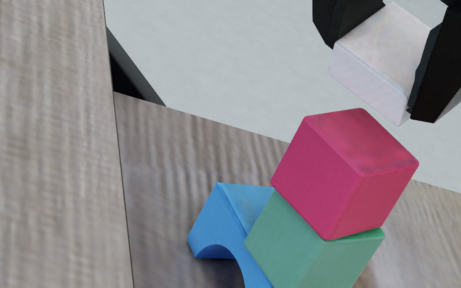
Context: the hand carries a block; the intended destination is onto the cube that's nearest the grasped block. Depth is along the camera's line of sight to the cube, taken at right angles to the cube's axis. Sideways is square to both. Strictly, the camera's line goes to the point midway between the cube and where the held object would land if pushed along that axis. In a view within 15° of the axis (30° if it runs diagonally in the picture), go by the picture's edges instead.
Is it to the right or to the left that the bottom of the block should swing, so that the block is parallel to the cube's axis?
Left

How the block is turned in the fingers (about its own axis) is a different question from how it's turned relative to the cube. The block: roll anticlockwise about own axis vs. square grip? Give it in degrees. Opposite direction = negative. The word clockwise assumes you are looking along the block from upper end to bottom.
1

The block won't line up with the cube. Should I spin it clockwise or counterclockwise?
Spin it 10° clockwise.

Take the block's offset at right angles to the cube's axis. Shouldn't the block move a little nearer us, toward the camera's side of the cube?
Yes

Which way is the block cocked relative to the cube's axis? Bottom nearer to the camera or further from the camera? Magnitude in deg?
22 degrees further

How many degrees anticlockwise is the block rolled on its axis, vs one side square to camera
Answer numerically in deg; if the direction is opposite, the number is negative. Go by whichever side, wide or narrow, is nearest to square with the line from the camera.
-26
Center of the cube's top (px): x=364, y=138
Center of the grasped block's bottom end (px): x=390, y=78
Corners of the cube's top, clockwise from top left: x=304, y=113, x=364, y=104, x=422, y=162, x=364, y=175
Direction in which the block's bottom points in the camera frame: [-0.11, 0.62, 0.77]
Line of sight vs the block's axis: 44 degrees
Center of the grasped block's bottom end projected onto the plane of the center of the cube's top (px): x=364, y=121
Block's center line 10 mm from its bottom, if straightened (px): x=405, y=54
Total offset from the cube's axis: 10.6 mm
